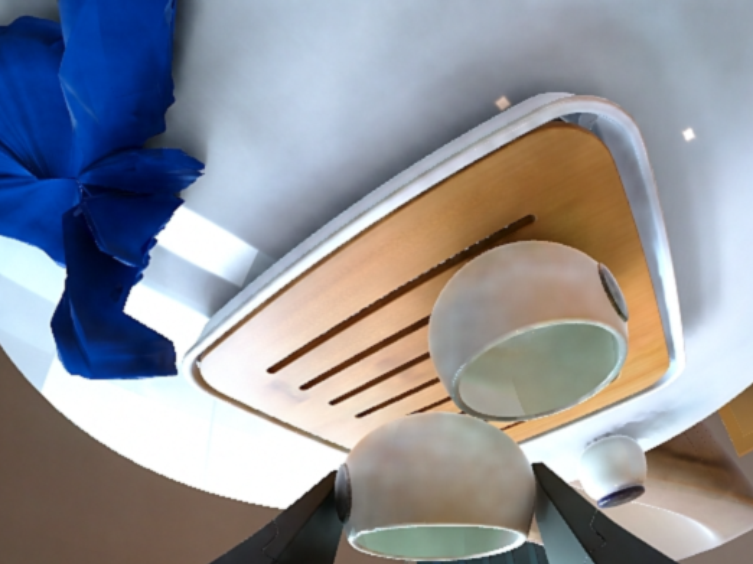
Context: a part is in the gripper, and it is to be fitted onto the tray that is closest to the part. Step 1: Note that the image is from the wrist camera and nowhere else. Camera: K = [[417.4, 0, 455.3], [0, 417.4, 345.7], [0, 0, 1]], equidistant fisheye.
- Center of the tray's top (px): (468, 378)
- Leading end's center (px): (435, 436)
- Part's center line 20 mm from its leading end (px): (436, 488)
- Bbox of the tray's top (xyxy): [182, 101, 673, 476]
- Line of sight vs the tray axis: 59 degrees
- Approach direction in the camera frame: [-0.15, -0.79, 0.59]
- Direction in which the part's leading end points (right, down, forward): [-0.04, -0.77, 0.63]
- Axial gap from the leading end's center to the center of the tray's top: 40.4 mm
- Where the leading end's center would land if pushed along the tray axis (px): (423, 347)

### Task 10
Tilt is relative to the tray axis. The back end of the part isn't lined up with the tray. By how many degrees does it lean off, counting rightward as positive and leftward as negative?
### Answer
-6°

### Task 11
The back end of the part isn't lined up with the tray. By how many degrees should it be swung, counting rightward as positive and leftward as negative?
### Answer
+6°

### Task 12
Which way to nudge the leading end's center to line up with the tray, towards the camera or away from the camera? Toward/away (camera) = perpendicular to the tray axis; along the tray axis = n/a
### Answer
Away

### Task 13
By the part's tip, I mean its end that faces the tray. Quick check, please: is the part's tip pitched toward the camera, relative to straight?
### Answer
No

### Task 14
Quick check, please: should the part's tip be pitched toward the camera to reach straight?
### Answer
Yes
